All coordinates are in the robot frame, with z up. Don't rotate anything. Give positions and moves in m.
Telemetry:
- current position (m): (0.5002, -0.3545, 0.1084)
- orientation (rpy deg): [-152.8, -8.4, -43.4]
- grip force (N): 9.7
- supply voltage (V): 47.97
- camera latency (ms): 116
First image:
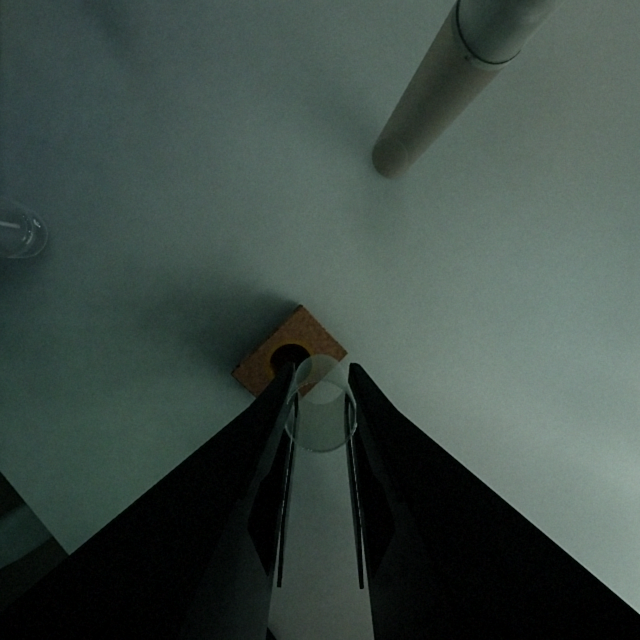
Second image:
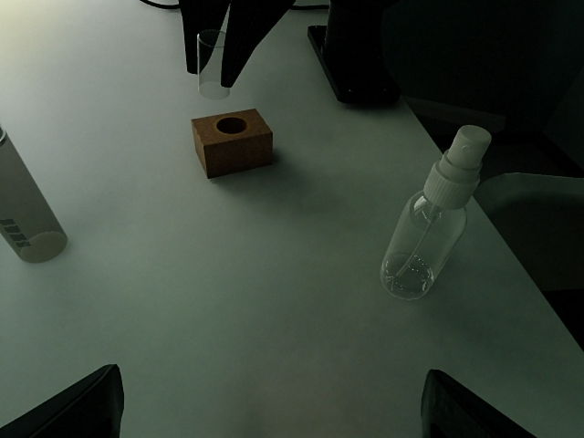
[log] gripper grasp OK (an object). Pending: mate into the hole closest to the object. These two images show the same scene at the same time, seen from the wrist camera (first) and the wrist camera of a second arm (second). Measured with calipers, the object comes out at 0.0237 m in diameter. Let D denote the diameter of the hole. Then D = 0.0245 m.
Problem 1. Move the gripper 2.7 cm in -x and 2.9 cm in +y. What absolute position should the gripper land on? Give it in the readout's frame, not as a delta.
(0.4732, -0.3255, 0.1084)
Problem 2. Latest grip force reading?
9.7 N
